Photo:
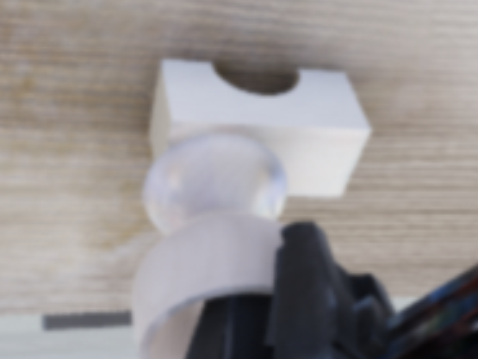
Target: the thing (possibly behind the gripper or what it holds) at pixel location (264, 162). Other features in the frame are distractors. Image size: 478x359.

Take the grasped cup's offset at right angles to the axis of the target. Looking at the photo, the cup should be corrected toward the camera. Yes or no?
Yes
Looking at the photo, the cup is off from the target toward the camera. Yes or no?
No
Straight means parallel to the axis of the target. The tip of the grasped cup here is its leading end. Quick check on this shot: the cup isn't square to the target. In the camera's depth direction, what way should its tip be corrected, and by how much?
Toward the camera, 5°
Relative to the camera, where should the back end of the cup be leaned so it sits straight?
Away from the camera
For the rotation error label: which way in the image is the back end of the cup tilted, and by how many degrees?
Left, 2°
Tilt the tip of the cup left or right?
Left
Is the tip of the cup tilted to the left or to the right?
The tip is tilted to the right.
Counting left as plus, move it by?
-16.1 mm
